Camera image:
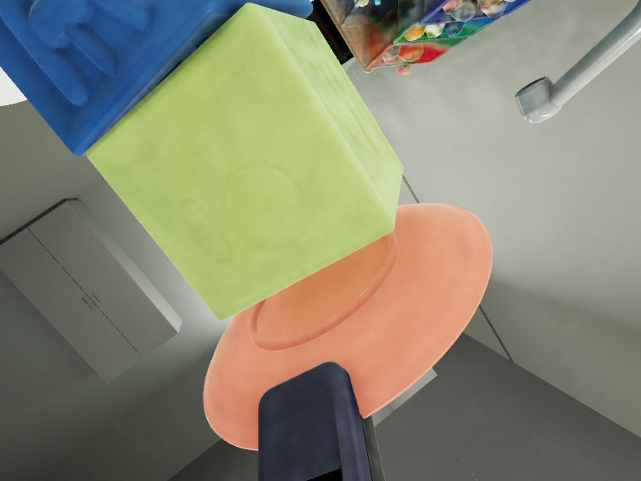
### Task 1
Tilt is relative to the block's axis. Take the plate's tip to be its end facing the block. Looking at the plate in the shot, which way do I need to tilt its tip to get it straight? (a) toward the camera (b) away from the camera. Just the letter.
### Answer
b
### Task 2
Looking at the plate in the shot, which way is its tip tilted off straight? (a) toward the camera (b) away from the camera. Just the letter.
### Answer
a
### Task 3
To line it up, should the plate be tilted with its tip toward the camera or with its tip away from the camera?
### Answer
Tilt it 6.6° with its tip away from the camera.
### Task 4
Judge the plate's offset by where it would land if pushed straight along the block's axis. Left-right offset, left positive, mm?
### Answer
8 mm
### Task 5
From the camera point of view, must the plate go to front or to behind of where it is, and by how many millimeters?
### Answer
To front, 2 mm
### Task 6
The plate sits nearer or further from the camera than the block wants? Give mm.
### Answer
Further, 2 mm.
